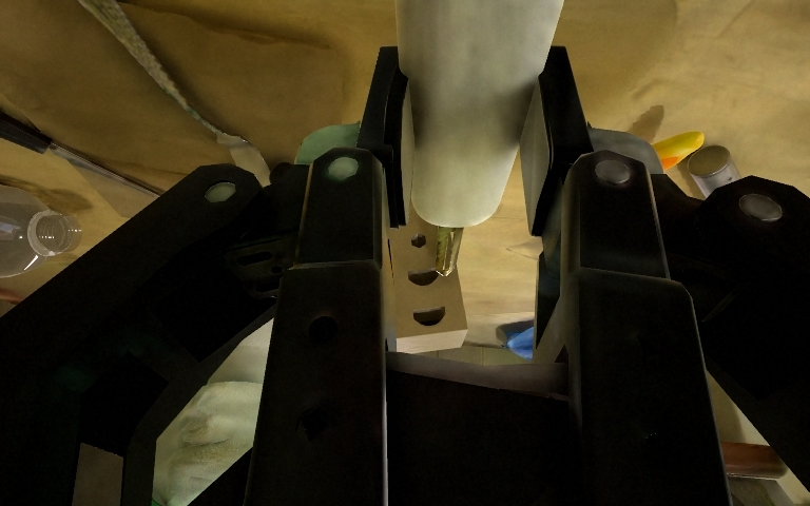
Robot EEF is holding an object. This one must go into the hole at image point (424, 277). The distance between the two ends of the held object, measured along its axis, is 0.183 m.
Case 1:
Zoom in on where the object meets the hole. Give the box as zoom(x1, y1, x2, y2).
zoom(380, 210, 490, 320)
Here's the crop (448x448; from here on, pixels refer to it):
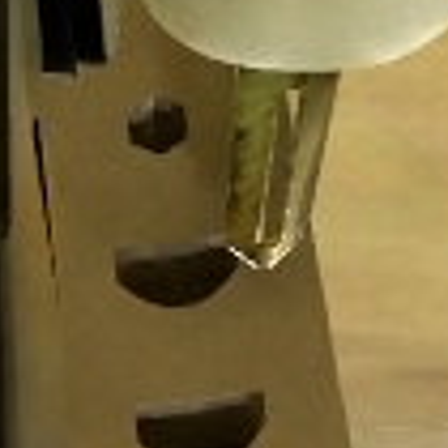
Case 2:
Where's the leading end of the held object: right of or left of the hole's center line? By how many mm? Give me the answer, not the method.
10 mm right
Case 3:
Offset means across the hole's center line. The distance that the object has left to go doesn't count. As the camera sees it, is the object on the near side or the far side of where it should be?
the far side
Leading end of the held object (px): [265, 265]
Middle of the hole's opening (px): [179, 273]
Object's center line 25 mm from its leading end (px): [275, 185]
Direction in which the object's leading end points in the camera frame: [0.04, 0.39, 0.92]
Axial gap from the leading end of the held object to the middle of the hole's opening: 1 mm
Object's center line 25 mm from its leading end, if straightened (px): [275, 186]
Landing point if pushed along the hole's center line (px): [264, 269]
